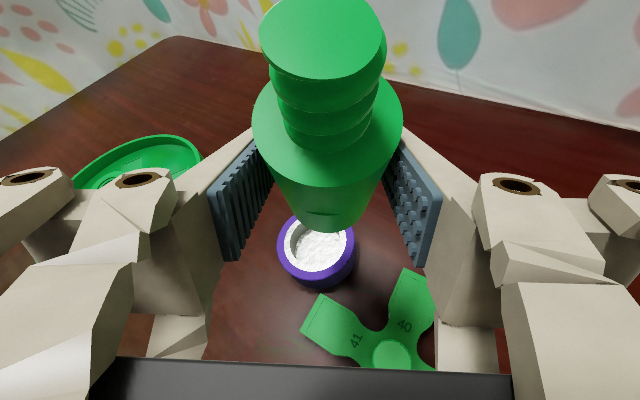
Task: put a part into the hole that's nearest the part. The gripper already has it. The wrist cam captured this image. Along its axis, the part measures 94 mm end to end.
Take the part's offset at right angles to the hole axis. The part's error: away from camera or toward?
Toward the camera.
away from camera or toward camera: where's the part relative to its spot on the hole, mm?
toward camera, 21.7 mm
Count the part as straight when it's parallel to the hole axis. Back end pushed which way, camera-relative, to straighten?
Away from the camera.
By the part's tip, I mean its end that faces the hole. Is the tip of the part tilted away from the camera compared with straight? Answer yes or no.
yes
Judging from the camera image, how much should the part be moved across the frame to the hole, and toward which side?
19.2 mm toward the left
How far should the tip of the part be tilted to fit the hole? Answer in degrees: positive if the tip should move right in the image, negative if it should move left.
+2°
